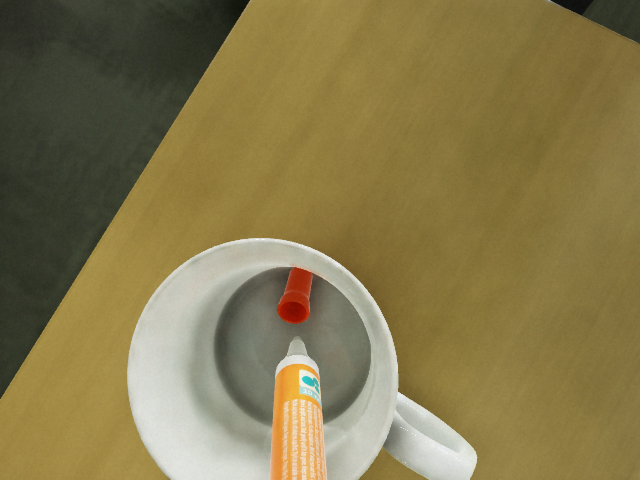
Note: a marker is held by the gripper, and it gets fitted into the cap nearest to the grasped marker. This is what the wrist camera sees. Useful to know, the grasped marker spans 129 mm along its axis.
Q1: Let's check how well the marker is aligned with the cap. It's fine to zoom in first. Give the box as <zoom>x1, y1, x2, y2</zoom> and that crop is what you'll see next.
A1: <zoom>230, 300, 400, 470</zoom>
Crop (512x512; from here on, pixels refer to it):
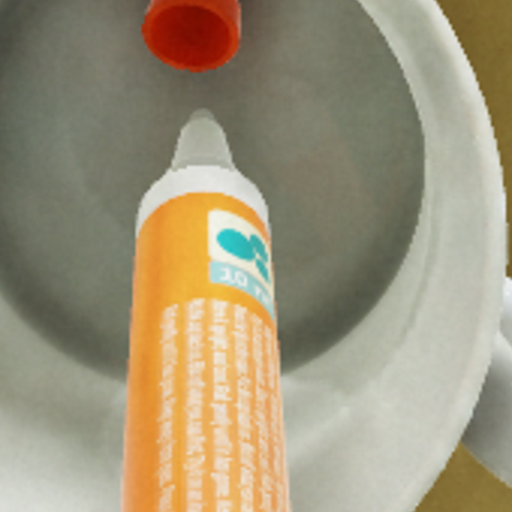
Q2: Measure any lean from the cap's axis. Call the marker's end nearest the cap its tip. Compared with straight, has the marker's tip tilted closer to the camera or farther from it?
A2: Farther from the camera.
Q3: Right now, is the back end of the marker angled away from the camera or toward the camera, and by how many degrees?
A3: Toward the camera, 17 degrees
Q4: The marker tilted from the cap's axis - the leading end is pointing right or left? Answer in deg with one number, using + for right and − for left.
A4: -6
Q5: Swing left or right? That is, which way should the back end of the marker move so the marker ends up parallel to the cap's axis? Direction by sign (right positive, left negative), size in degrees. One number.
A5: -6
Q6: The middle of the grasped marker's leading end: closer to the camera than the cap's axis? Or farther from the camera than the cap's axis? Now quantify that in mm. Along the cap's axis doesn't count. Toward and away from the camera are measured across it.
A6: 3.2 mm closer
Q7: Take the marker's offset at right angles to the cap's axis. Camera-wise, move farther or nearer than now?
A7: Farther
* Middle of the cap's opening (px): (190, 35)
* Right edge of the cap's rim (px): (231, 43)
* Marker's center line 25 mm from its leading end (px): (202, 222)
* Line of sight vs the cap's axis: 44 deg
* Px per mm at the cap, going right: 6.4
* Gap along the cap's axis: 19.3 mm
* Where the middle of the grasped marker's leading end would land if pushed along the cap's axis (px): (219, 25)
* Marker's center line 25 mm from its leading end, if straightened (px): (175, 261)
